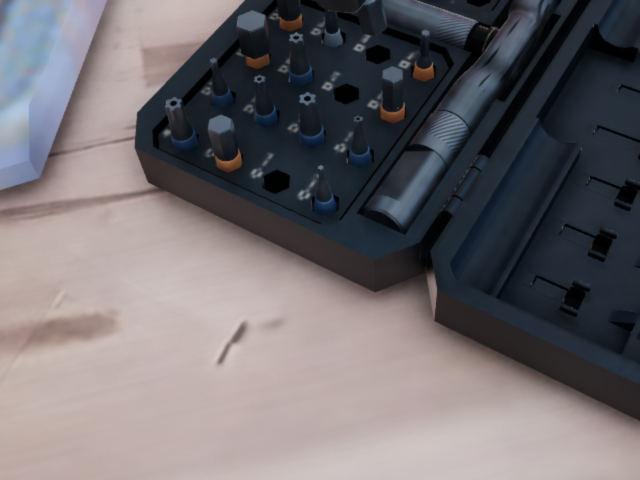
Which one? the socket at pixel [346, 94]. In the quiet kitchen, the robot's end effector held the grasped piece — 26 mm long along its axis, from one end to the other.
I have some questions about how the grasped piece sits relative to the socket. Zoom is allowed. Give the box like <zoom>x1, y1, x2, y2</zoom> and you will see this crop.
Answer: <zoom>260, 0, 450, 190</zoom>
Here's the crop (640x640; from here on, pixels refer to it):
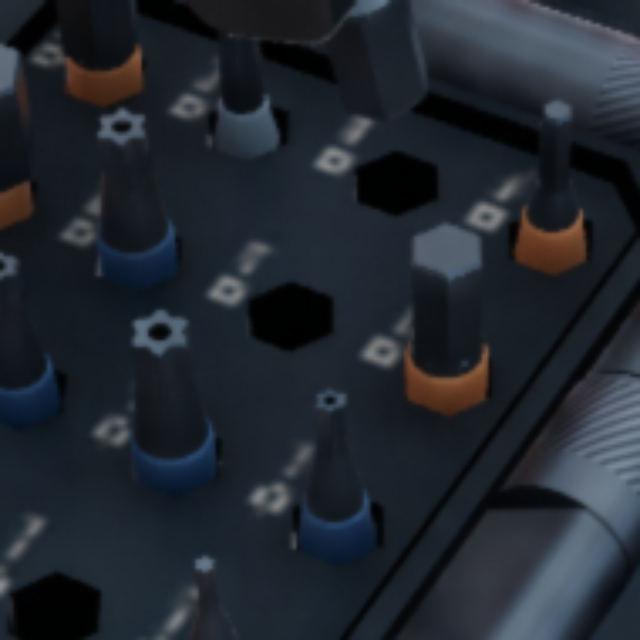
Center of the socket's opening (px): (290, 317)
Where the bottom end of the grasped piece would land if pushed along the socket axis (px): (391, 299)
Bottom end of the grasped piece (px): (387, 95)
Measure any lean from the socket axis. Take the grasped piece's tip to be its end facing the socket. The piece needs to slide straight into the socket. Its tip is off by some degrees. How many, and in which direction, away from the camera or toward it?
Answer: 4 degrees, toward the camera.
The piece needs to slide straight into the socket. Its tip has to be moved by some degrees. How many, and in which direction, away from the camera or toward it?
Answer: 4 degrees, away from the camera.
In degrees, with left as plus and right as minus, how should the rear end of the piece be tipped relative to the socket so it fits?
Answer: -11°
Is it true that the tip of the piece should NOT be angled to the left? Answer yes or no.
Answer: no
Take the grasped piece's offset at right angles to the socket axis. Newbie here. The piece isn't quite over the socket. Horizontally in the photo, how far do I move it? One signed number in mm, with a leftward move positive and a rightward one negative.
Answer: +8.5 mm
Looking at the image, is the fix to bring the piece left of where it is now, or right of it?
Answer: The fix is to bring it left.
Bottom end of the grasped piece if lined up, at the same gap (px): (277, 114)
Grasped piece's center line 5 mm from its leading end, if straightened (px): (386, 44)
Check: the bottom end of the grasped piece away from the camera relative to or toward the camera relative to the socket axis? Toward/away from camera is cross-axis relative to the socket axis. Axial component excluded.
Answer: Away
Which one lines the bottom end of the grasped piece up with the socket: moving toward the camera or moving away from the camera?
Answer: Toward
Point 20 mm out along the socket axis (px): (278, 133)
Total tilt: 12°
